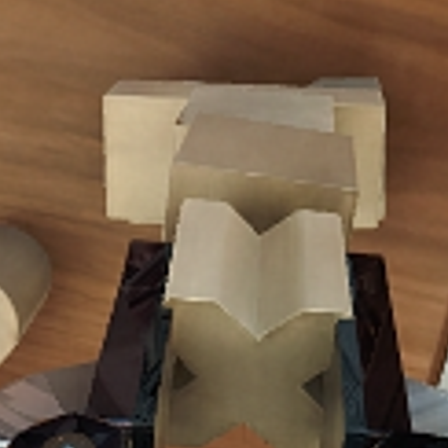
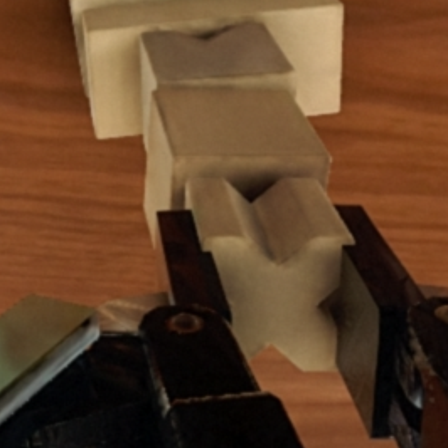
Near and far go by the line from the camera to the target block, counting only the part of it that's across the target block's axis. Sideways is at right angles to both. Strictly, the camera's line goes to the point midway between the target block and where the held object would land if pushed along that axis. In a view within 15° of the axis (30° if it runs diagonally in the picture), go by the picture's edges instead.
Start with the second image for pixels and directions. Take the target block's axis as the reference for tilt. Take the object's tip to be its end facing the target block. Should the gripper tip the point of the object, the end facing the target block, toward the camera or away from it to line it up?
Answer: Toward the camera
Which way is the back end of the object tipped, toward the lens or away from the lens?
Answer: Toward the lens
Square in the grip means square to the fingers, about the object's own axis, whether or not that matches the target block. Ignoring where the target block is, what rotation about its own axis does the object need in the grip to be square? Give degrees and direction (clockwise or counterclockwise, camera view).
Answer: 2° counterclockwise
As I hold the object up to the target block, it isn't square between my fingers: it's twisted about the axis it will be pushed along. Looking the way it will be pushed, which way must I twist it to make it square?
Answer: Counterclockwise
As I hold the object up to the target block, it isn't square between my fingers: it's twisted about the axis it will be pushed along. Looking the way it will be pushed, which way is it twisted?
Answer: Clockwise
